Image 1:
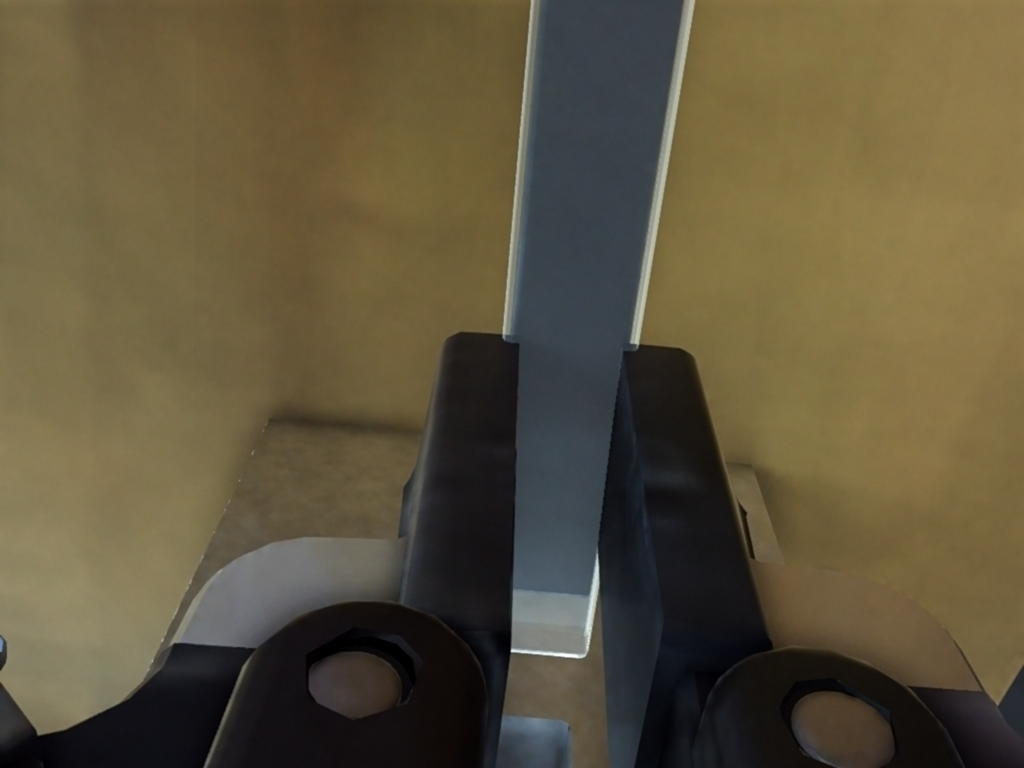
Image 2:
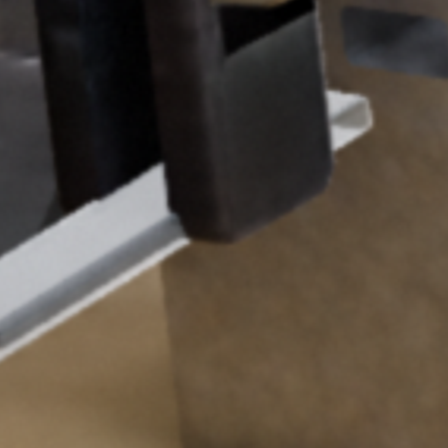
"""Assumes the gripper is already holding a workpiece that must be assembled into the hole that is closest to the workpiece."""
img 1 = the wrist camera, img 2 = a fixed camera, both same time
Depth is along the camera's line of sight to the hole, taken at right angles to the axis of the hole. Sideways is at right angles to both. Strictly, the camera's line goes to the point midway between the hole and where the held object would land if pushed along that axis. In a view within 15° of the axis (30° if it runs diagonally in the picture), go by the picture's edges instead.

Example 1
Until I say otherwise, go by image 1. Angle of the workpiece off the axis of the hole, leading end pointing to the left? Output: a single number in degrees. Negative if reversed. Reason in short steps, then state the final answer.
Leading end at (532, 642)
50 mm back along its center line: (589, 176)
If it were straight, that would be at (598, 180)
The difference has a component of 8.5 px to the left
At about 12.69 px/mm, that's 8.5 / 12.69 = 0.7 mm
Its tail end leans asin(0.7 / 50) = 1° that way, so its leading end points to the right
=> -1

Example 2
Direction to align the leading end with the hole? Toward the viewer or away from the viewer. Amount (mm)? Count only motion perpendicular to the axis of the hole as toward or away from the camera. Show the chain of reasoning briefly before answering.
Image 1: leading end at (532, 642), hole at (503, 742)
Image 2: leading end at (329, 105), hole at (396, 42)
Let g be the gap along the axis, d the offset away from image 1's camera, and s the offset to the right in image 1
s ≈ 1.6 mm
In image 1 it looks 10.1 mm out along the axis: 0.64 g + 0.77 d - 0.01 s = 10.1
In image 2 it looks 2.4 mm across the axis (down is positive): 0.82 d - 0.58 s = 2.4
Solving: g = 10.9 mm, d = 4.1 mm
=> Toward, 4.1 mm

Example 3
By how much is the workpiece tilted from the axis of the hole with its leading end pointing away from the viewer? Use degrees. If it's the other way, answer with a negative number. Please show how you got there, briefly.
Leading end at (532, 642)
50 mm back along its center line: (589, 176)
If it were straight, that would be at (598, 180)
The difference has a component of 2.6 px away from the viewer
At about 3.81 px/mm, that's 2.6 / 3.81 = 0.7 mm
Its tail end leans asin(0.7 / 50) = 1° that way, so its leading end points toward the viewer
=> -1

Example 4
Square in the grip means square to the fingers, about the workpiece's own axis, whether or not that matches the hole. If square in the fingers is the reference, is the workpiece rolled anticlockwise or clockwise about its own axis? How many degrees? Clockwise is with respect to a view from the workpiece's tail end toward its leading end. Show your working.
Across its leading end, its midline runs from (477, 637) to (587, 647)
Square in the fingers, that would run from (476, 638) to (587, 647)
So it's rolled about 1° clockwise
=> Clockwise, 1°

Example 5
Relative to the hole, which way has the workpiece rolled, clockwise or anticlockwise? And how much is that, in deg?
Clockwise, 1°

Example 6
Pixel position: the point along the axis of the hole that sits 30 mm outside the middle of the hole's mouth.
(532, 520)

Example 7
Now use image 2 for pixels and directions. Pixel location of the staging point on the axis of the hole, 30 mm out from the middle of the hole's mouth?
(238, 133)

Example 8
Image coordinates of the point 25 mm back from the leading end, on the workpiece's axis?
(197, 186)

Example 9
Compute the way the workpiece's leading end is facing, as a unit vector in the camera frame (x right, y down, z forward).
[0.52, -0.35, 0.78]

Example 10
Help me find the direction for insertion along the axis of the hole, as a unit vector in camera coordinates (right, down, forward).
[0.53, -0.33, 0.78]

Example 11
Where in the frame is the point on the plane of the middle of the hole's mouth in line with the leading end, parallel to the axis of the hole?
(386, 72)

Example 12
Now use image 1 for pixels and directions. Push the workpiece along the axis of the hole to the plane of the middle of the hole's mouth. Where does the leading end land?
(521, 714)
